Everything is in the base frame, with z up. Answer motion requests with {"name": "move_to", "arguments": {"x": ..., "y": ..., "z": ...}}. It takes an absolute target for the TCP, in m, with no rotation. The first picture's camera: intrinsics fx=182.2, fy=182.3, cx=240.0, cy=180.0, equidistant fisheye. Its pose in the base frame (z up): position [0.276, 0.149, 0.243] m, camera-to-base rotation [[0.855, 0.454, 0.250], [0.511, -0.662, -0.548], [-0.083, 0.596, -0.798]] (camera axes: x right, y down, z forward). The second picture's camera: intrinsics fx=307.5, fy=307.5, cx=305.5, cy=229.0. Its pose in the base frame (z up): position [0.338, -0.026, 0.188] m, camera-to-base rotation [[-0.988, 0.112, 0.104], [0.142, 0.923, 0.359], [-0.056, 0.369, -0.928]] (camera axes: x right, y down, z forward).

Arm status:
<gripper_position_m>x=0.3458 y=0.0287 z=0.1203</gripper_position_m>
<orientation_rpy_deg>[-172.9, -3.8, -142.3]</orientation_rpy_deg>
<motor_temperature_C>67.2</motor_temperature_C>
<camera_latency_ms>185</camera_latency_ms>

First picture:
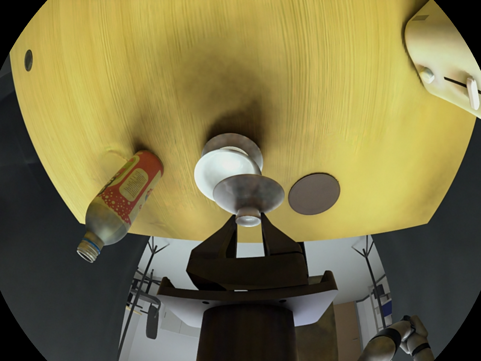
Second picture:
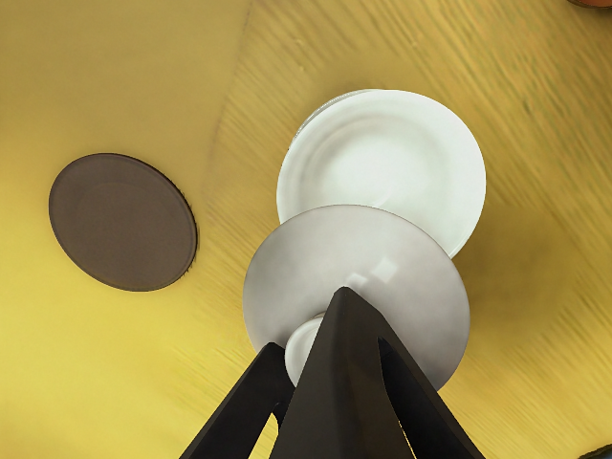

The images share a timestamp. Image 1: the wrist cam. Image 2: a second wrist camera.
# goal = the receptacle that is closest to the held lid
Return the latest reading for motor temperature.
67.2 C

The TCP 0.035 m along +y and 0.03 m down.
{"name": "move_to", "arguments": {"x": 0.3458, "y": 0.0637, "z": 0.0903}}

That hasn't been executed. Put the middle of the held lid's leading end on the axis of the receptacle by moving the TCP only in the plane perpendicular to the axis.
{"name": "move_to", "arguments": {"x": 0.3273, "y": 0.0045, "z": 0.1203}}
